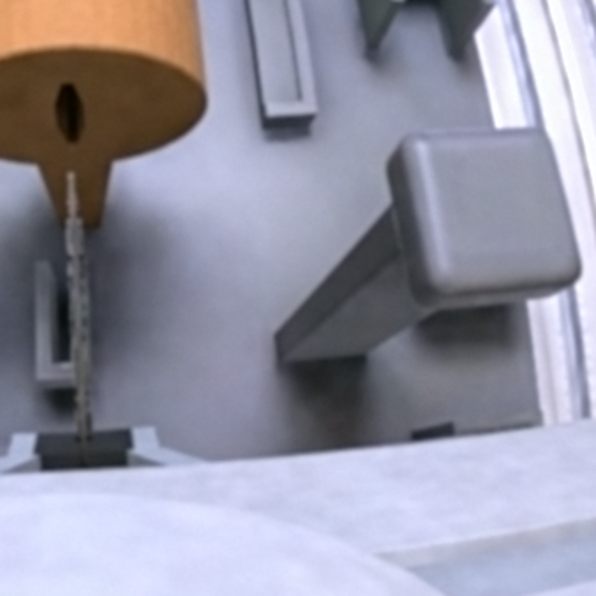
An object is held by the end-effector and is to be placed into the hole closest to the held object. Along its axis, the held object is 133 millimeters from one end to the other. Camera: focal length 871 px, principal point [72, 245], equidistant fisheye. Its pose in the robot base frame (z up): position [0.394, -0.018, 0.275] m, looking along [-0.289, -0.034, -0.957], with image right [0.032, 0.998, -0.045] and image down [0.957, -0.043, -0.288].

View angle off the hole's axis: 65 degrees

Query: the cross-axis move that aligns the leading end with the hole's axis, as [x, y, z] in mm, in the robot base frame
[0.0, 0.3, 14.9]

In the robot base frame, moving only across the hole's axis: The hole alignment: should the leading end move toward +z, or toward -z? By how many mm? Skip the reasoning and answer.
+z, 14.9 mm

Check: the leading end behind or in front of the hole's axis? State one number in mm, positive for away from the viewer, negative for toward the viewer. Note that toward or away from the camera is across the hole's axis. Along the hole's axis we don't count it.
14.9

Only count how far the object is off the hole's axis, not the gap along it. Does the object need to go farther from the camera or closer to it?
Closer to the camera, by 14.9 mm.

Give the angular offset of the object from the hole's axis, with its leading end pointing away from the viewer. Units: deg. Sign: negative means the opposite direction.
0
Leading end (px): [73, 195]
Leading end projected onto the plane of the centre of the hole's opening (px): [71, 141]

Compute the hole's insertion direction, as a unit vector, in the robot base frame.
[-1.00, 0.00, 0.00]
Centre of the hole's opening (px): [69, 115]
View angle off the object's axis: 70 degrees
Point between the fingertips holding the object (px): [86, 461]

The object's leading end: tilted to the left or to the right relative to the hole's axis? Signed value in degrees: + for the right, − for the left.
-1

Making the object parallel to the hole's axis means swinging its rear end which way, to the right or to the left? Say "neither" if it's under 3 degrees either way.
neither
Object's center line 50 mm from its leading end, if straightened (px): [80, 403]
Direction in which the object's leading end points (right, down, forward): [-0.05, -0.96, 0.29]
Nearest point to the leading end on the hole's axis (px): [71, 172]
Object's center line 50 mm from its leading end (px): [85, 403]
